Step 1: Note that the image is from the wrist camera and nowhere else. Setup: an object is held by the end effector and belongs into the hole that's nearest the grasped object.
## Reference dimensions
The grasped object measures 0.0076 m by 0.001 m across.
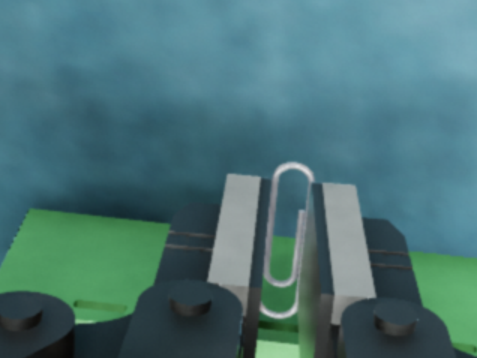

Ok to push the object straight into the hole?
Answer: Not yet. Twist the object 5° counterclockwise, as seen from its rear end. Then push it straight in.
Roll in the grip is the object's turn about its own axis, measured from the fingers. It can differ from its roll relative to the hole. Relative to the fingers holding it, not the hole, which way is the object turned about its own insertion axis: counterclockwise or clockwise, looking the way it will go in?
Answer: Clockwise
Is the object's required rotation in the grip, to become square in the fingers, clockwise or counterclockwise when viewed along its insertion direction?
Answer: Counterclockwise
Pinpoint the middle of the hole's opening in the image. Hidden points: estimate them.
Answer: (274, 326)
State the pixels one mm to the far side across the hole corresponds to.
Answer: 3.8
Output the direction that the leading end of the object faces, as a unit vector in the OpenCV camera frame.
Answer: [-0.07, 0.90, 0.44]
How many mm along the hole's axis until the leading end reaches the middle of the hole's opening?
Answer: 1.5 mm
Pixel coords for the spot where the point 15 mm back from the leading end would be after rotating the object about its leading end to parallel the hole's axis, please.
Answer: (285, 239)
